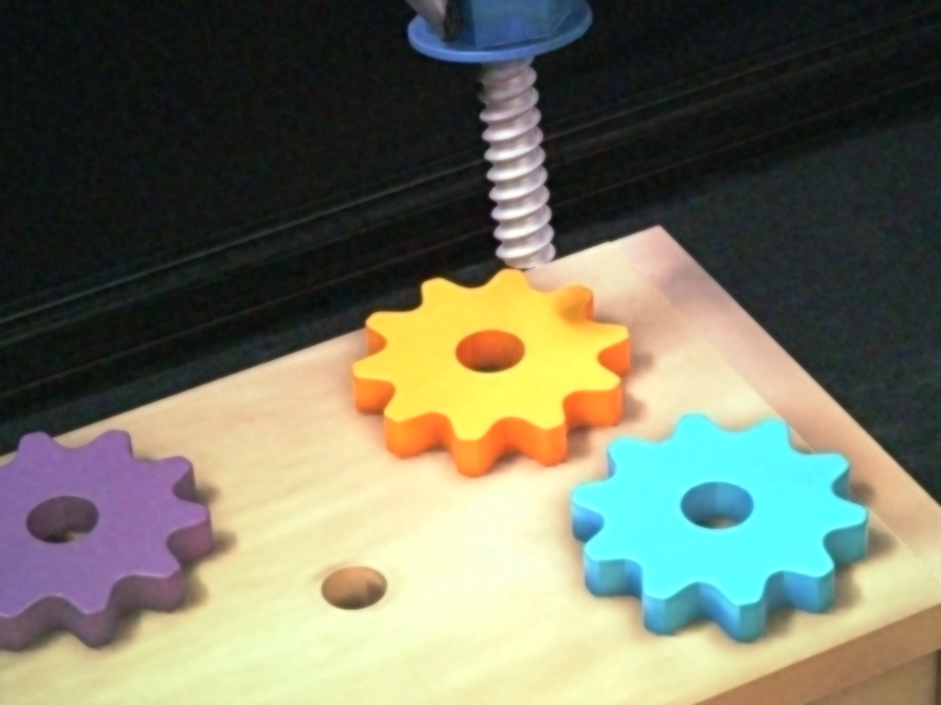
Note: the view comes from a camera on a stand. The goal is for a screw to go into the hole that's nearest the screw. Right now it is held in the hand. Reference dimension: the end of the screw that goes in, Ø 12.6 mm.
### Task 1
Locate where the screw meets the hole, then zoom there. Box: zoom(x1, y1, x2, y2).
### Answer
zoom(270, 0, 730, 460)
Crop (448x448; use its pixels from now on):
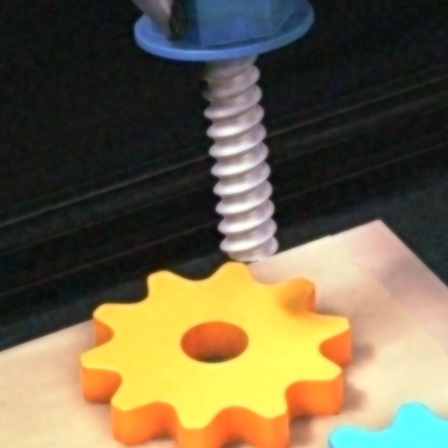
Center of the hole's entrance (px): (214, 341)
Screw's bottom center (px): (251, 250)
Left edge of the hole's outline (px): (180, 343)
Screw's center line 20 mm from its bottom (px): (241, 156)
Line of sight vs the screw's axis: 65.9°
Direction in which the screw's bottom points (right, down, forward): [0.11, 0.89, 0.43]
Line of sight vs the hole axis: 52.0°
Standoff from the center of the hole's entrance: 17.4 mm
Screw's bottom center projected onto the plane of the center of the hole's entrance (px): (255, 320)
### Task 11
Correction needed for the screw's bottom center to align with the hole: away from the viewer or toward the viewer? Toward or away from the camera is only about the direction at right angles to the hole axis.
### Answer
Toward
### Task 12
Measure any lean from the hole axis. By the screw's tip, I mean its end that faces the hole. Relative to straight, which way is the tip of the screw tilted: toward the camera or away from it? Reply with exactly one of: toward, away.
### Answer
toward
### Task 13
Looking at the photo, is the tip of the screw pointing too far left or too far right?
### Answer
It's pointing too far right.
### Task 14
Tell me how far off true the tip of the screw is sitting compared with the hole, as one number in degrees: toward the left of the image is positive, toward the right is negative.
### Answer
-3.1°
